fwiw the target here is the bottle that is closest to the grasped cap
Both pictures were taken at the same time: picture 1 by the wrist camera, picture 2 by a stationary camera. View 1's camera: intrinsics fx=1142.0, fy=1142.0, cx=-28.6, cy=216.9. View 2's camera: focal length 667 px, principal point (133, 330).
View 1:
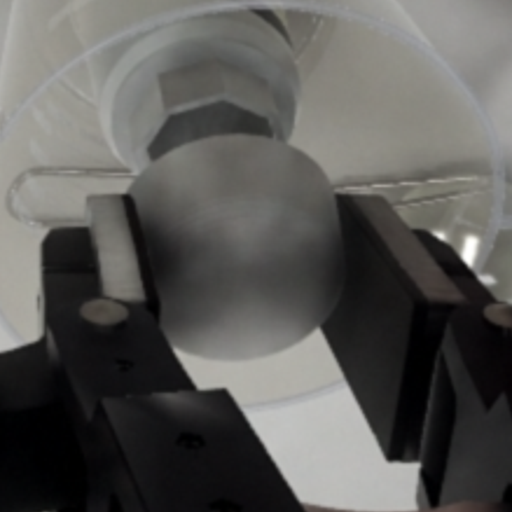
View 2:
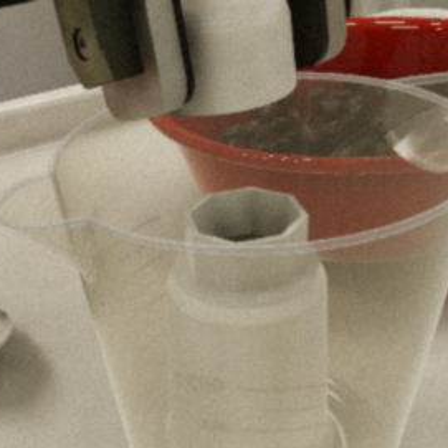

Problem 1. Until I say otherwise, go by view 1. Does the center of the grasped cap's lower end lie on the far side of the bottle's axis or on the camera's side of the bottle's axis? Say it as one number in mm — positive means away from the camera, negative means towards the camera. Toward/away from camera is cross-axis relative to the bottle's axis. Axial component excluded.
-6.8

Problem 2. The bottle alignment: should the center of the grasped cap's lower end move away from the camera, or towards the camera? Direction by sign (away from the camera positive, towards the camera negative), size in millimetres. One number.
6.8

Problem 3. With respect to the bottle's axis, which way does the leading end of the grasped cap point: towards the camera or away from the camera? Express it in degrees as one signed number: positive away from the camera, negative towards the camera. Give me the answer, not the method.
0
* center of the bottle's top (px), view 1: (211, 159)
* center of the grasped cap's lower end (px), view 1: (224, 225)
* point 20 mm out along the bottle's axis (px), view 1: (228, 233)
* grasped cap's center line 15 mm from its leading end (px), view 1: (241, 293)
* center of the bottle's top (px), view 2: (244, 214)
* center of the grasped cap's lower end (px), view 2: (211, 86)
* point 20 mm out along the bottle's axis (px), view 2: (242, 122)
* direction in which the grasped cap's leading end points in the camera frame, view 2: [0.11, 0.80, 0.60]
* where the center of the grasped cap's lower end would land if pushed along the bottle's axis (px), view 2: (216, 207)
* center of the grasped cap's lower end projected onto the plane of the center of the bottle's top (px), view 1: (202, 127)
